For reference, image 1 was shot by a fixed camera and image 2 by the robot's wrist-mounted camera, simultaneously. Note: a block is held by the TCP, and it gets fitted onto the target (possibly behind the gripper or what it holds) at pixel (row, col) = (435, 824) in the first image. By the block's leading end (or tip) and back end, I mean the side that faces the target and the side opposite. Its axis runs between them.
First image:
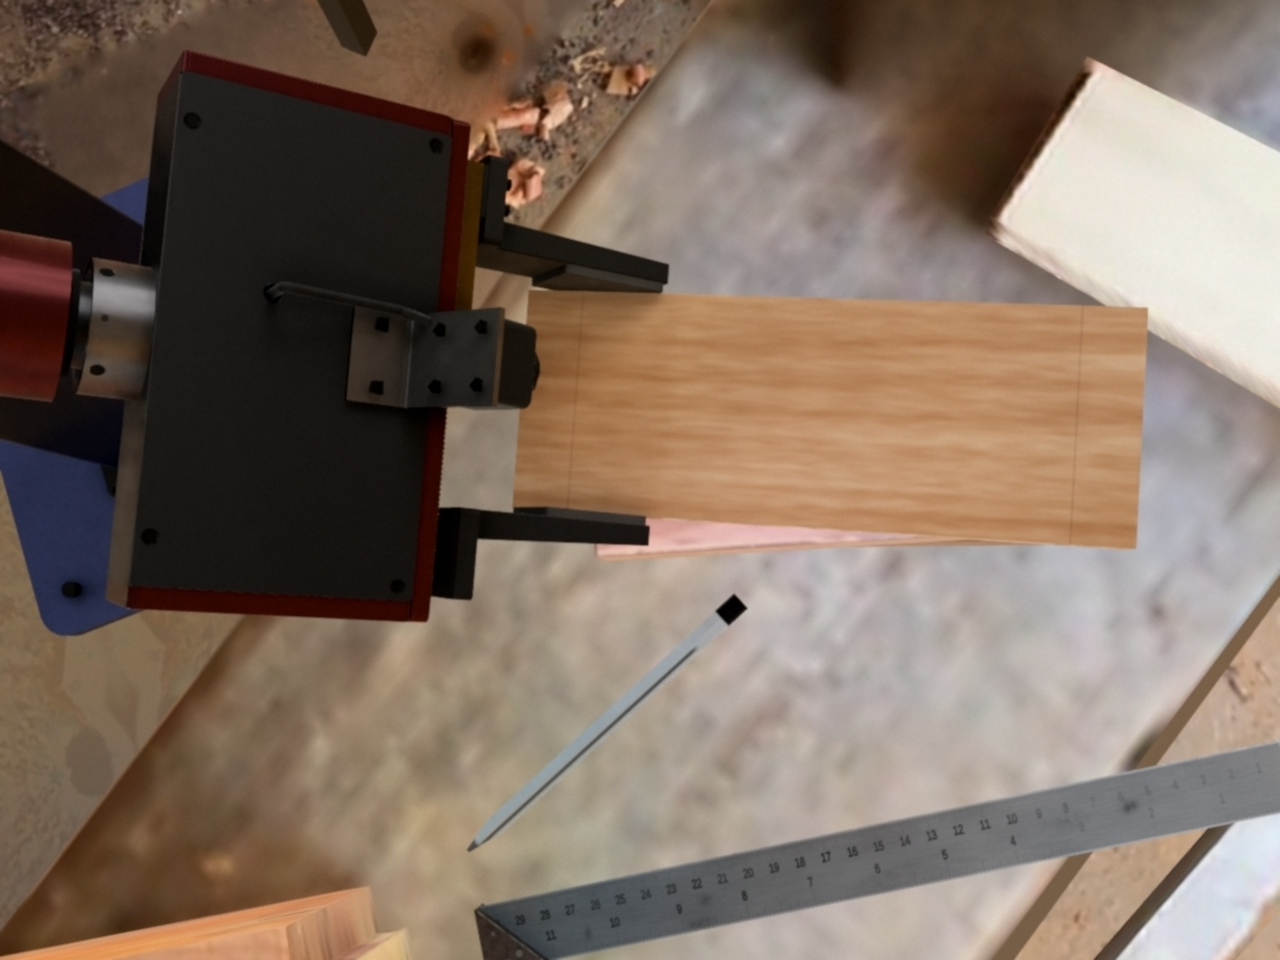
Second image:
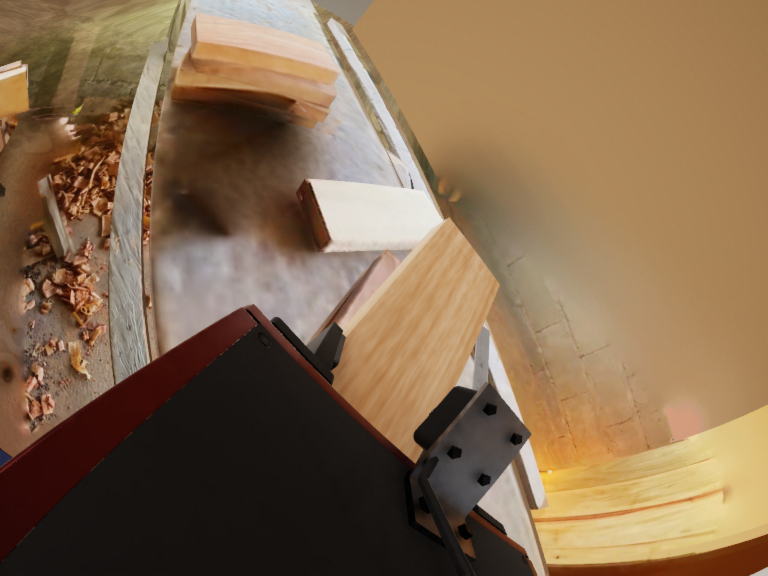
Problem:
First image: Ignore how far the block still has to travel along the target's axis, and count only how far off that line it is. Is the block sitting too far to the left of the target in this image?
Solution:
Yes
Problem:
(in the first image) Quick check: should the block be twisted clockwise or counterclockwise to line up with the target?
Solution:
counterclockwise
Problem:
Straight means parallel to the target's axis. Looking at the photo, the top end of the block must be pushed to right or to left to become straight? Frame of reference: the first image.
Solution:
right
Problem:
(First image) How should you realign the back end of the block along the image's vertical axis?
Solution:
Tilt it up
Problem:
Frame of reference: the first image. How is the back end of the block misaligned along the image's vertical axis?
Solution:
Tilted down
